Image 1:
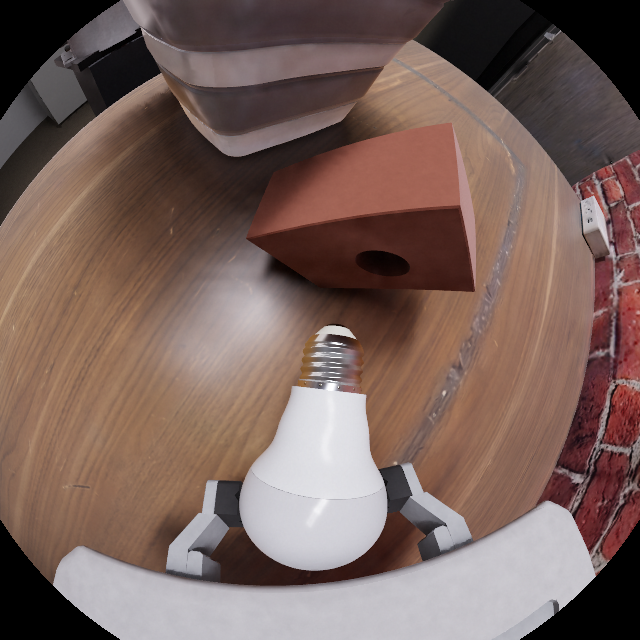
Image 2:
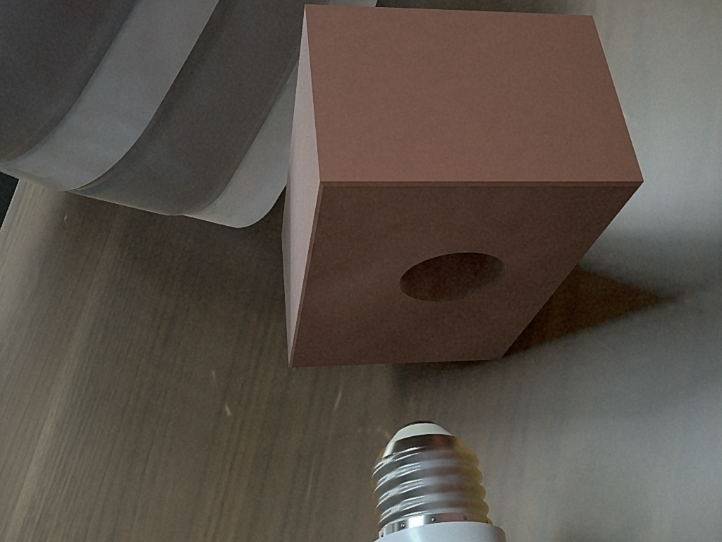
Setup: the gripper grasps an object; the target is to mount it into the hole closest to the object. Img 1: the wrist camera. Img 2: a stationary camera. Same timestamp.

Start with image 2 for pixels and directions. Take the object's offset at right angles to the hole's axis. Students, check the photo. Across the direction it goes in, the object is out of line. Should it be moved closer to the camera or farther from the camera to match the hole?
Closer

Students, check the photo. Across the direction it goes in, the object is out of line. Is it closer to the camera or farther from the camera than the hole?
Farther

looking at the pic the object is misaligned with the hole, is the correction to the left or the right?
to the right

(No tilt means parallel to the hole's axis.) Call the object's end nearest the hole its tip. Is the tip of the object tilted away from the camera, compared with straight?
Yes
